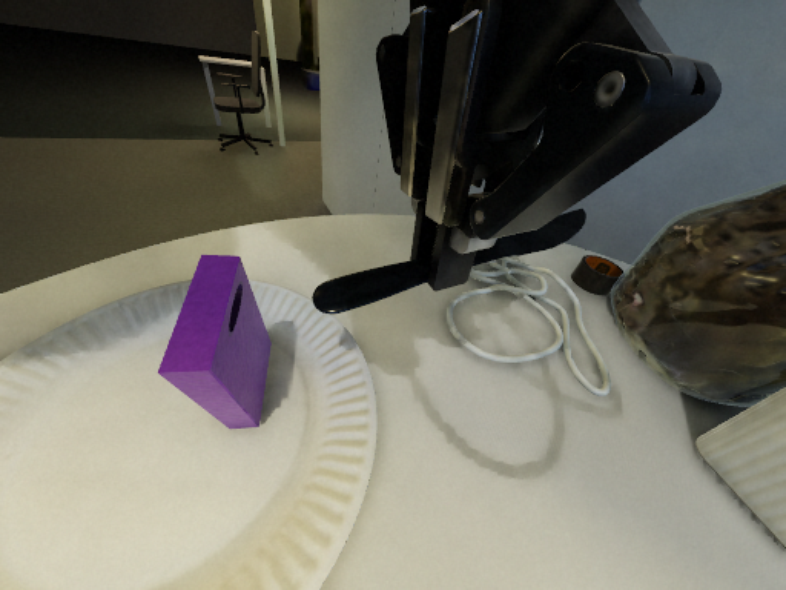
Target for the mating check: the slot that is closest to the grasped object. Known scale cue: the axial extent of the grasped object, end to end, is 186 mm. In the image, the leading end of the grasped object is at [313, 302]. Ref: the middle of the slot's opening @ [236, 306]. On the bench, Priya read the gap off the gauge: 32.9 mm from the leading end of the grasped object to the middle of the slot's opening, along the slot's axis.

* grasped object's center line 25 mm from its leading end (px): [362, 287]
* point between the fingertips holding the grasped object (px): [437, 273]
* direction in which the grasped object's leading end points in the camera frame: [-0.91, 0.29, -0.29]
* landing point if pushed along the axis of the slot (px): [237, 302]
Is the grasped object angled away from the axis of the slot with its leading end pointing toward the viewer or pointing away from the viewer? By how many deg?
6 deg toward
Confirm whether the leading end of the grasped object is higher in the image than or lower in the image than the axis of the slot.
higher
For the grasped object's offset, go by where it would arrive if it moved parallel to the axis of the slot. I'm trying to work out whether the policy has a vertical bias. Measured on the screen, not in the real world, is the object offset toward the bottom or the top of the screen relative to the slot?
Top
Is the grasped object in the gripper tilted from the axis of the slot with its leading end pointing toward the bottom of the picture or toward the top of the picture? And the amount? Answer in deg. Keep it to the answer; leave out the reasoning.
18 deg down
